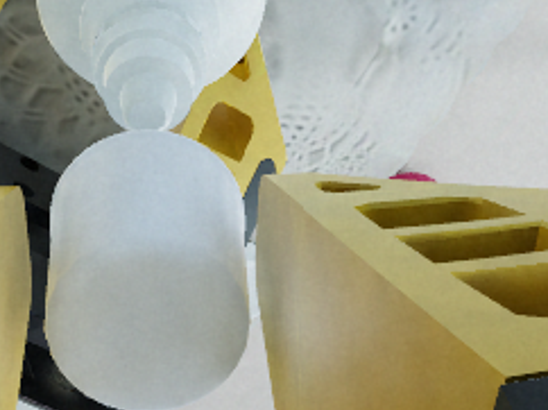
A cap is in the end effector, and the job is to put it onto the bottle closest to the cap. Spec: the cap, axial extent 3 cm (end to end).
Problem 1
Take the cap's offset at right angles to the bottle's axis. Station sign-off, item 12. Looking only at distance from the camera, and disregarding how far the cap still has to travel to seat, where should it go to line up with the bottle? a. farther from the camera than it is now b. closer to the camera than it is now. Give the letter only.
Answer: b
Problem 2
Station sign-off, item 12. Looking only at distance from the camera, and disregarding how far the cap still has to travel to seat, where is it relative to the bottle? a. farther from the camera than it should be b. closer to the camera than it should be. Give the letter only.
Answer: a
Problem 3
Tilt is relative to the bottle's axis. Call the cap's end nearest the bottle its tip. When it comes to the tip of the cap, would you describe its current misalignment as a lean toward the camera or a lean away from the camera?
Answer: Away
